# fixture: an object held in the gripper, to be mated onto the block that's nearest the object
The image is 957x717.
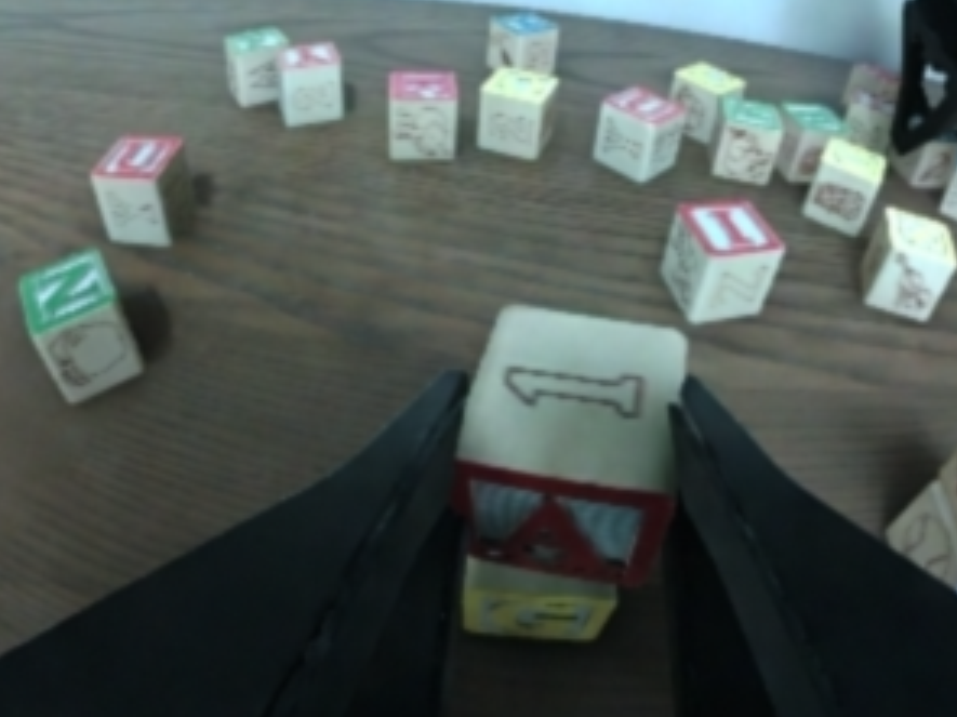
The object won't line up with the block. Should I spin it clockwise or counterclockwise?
Spin it 9° counterclockwise.

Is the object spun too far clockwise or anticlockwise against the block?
clockwise

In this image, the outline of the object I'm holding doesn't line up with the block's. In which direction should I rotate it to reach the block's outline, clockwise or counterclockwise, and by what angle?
Counterclockwise, 9°.

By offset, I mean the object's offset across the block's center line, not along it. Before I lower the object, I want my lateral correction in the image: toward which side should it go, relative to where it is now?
The left.

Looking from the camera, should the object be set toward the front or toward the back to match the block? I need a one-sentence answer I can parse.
It should be set toward the back.

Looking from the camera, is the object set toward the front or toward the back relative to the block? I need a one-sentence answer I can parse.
It is set toward the front.

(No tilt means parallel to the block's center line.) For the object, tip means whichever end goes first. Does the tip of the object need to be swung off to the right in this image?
No.

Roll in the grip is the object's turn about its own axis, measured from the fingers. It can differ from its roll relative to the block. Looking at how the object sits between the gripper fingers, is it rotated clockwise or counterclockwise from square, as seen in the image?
Clockwise
